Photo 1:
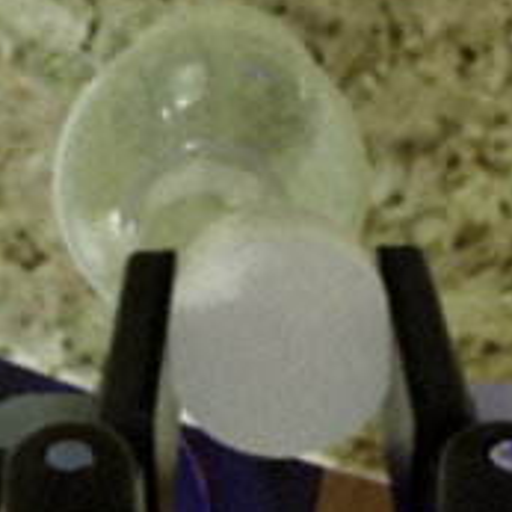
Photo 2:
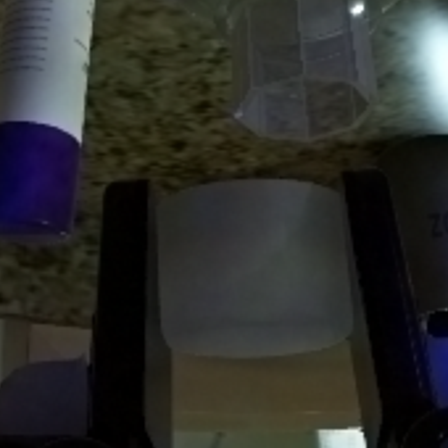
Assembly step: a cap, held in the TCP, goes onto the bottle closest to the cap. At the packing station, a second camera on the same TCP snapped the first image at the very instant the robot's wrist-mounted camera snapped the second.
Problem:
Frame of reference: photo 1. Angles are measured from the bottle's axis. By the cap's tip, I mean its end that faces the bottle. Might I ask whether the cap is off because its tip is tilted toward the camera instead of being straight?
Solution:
No
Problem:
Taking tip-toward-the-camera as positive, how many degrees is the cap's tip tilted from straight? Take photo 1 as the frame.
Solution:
-2 degrees
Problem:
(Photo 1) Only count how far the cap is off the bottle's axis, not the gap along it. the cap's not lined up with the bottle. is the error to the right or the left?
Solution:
to the right
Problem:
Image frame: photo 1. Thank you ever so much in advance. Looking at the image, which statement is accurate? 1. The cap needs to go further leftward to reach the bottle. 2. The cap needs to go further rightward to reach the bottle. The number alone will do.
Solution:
1
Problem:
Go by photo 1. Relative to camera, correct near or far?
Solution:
Near
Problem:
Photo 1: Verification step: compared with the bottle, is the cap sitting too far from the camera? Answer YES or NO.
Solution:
YES
